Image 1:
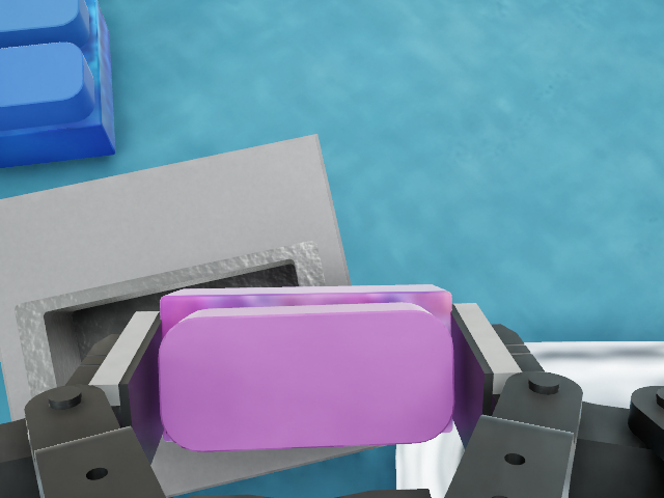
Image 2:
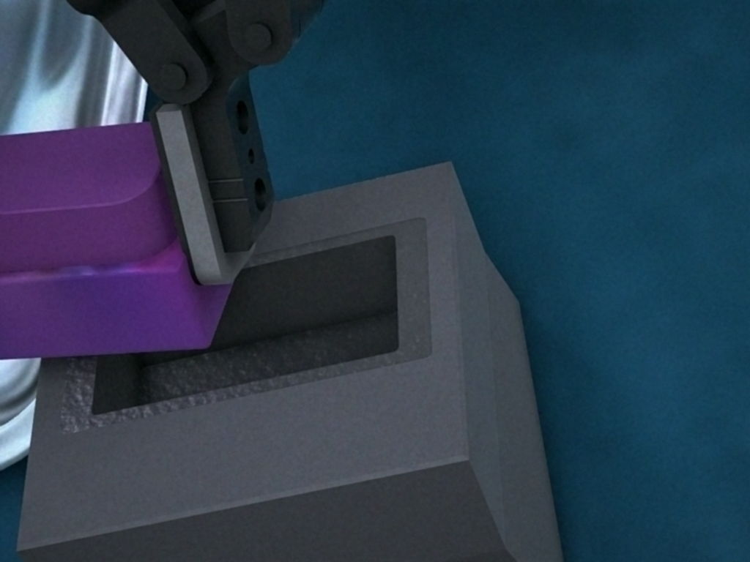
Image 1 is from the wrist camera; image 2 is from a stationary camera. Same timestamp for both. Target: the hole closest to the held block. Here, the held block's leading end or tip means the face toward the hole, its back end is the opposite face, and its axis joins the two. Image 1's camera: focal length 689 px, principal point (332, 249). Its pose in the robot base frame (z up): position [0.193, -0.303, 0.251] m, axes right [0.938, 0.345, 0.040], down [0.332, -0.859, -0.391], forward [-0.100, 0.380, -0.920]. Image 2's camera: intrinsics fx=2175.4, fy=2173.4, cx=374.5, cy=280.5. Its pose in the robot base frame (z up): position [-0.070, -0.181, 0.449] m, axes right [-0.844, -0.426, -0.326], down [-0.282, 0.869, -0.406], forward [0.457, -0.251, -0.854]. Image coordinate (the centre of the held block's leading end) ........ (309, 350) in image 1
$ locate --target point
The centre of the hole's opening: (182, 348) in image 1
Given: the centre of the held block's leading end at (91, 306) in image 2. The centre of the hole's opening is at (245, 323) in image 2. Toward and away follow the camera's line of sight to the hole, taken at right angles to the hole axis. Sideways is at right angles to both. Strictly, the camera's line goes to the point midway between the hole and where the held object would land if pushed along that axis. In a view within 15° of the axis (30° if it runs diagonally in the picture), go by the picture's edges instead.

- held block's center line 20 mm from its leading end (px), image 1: (310, 365)
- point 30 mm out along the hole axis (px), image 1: (158, 358)
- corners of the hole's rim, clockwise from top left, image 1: (42, 312), (293, 257), (321, 383), (67, 442)
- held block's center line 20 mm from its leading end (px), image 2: (56, 232)
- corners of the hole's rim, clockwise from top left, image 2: (103, 299), (395, 234), (399, 350), (91, 416)
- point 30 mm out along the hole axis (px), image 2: (194, 220)
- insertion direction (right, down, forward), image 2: [0.29, 0.67, 0.68]
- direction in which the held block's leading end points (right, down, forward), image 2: [0.26, 0.74, 0.62]
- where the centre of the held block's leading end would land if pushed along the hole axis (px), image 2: (104, 331)
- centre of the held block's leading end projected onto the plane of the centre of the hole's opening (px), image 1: (308, 348)
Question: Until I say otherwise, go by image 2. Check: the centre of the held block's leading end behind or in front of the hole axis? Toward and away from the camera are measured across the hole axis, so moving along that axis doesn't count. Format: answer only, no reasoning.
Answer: behind
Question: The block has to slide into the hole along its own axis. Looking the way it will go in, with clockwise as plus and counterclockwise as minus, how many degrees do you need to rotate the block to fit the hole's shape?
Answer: -11.5°
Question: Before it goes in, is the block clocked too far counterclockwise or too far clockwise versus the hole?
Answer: clockwise
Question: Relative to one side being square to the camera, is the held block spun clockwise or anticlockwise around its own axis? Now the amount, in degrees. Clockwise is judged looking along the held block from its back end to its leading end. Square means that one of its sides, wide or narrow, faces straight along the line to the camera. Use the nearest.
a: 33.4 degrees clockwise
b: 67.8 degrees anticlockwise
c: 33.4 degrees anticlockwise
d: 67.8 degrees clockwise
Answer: a
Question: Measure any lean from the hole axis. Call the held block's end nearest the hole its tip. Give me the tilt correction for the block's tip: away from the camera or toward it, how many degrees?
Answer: Away from the camera, 4.4°
